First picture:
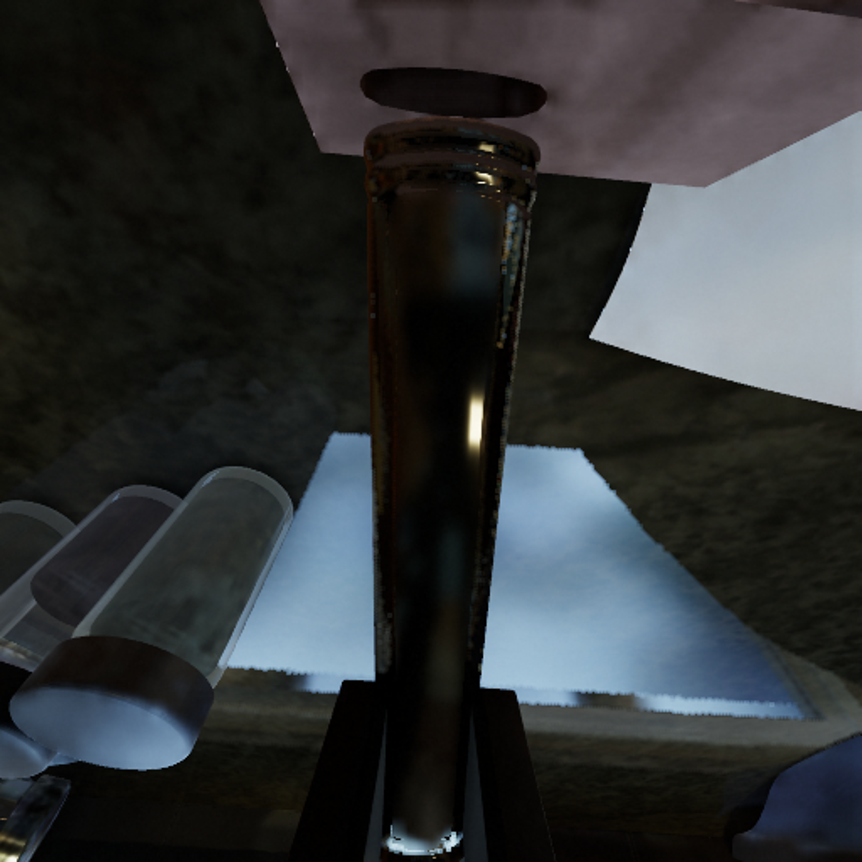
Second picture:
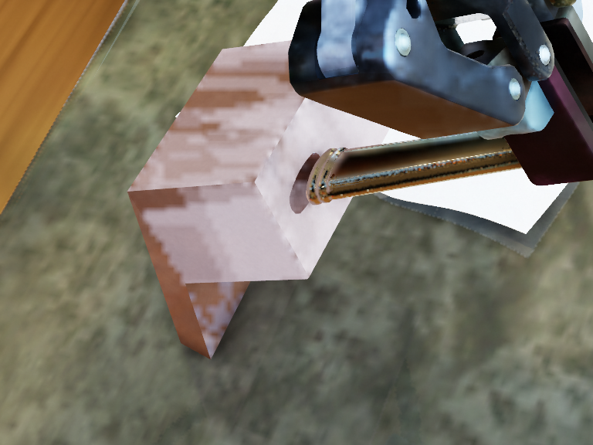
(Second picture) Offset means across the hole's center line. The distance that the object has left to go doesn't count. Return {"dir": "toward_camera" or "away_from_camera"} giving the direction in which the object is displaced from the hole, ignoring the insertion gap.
{"dir": "toward_camera"}

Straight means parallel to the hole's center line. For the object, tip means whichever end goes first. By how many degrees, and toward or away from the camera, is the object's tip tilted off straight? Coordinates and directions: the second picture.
2 degrees, away from the camera.

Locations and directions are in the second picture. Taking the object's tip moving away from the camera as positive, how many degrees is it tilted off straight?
2°

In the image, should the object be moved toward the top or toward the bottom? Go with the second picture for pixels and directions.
Bottom

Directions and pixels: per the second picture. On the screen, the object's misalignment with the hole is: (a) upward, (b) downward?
(a) upward

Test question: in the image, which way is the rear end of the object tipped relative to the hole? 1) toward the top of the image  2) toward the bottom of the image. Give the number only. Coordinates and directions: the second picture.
1

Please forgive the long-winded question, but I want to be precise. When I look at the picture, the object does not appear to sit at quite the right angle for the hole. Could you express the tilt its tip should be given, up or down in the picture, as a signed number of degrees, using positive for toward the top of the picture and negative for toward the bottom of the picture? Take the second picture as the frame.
+4°
